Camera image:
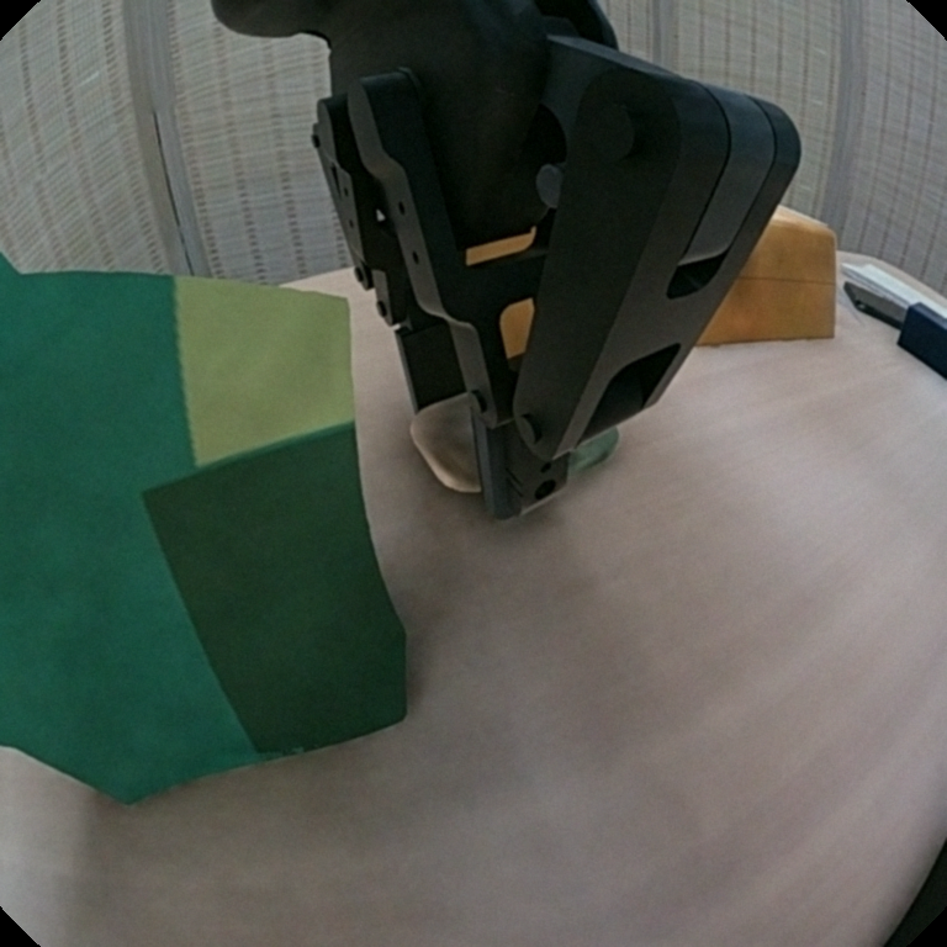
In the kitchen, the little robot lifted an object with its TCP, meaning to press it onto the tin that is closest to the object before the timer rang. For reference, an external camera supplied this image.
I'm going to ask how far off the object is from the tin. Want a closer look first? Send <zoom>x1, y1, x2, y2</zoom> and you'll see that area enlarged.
<zoom>210, 290, 650, 730</zoom>
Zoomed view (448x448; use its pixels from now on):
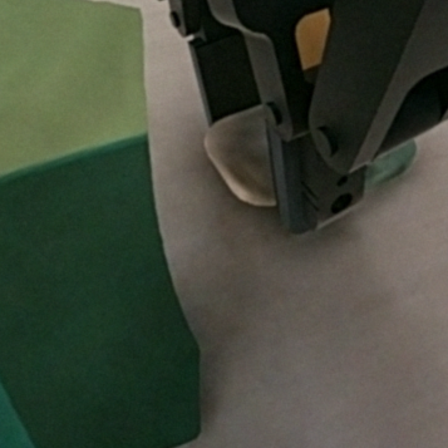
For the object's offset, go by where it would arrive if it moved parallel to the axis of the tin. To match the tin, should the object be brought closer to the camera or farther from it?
Farther
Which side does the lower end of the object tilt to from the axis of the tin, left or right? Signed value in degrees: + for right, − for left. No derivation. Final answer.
0
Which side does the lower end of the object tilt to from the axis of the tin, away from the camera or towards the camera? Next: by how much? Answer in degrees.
1° away
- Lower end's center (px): (297, 142)
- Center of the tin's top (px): (331, 143)
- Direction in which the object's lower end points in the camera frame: [0.04, 0.70, 0.71]
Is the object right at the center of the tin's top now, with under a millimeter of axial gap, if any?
No
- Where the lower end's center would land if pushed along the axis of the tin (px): (297, 156)
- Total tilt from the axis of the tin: 1°
